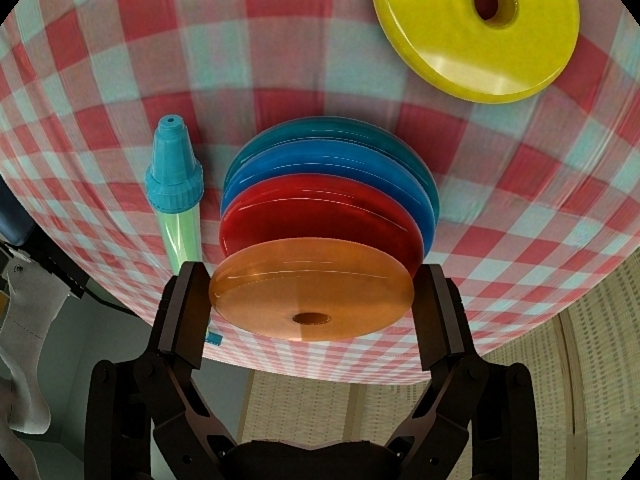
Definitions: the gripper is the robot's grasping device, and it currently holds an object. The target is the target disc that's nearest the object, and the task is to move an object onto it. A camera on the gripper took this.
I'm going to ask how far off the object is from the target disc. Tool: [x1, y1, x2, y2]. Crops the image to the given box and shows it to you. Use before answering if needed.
[130, 40, 520, 430]
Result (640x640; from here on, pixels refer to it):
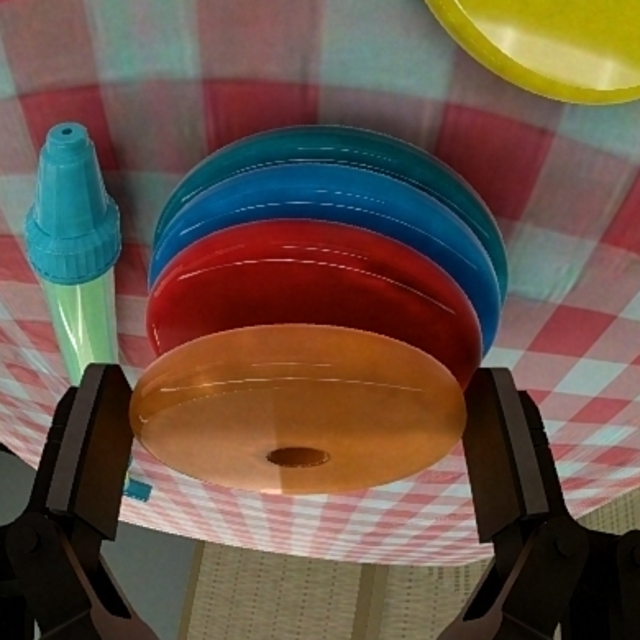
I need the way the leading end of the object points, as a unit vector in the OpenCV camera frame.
[-0.01, -0.81, 0.59]
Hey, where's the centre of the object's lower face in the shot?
x=297, y=413
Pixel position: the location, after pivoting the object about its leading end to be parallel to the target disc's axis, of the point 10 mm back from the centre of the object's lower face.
x=292, y=447
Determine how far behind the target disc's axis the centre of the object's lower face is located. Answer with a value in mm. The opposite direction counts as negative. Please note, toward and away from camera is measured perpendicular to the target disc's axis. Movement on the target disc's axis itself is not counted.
+1.2
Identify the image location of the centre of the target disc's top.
x=307, y=377
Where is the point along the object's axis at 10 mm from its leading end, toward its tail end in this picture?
x=297, y=447
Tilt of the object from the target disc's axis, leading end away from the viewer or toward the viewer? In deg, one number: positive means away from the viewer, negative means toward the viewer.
0
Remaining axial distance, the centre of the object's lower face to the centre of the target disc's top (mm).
10.9 mm
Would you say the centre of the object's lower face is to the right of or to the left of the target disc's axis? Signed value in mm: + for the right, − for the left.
-1.1
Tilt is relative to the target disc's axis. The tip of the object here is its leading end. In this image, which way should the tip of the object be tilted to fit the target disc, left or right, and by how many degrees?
Right, 8 degrees
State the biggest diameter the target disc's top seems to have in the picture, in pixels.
331
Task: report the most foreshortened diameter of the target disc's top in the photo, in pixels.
181
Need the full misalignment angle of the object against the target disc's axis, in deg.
8
